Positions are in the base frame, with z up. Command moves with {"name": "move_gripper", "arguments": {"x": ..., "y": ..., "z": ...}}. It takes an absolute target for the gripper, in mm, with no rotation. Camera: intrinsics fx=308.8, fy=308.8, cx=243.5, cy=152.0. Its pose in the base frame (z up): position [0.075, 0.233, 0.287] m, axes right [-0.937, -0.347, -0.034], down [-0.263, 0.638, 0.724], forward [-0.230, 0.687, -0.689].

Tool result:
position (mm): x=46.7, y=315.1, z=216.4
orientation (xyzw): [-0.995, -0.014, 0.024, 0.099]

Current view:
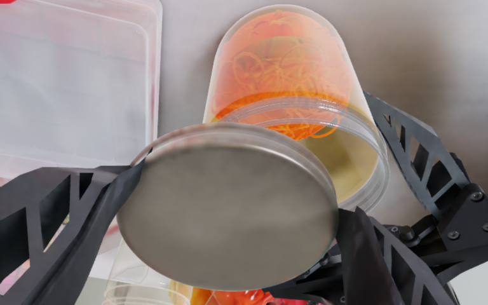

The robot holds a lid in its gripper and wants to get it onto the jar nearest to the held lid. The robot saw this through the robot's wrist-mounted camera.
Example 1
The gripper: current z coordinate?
216.4 mm
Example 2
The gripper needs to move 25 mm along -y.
{"name": "move_gripper", "arguments": {"x": 46.7, "y": 290.1, "z": 216.4}}
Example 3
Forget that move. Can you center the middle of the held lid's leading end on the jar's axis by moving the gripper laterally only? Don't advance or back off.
{"name": "move_gripper", "arguments": {"x": 22.8, "y": 308.4, "z": 216.4}}
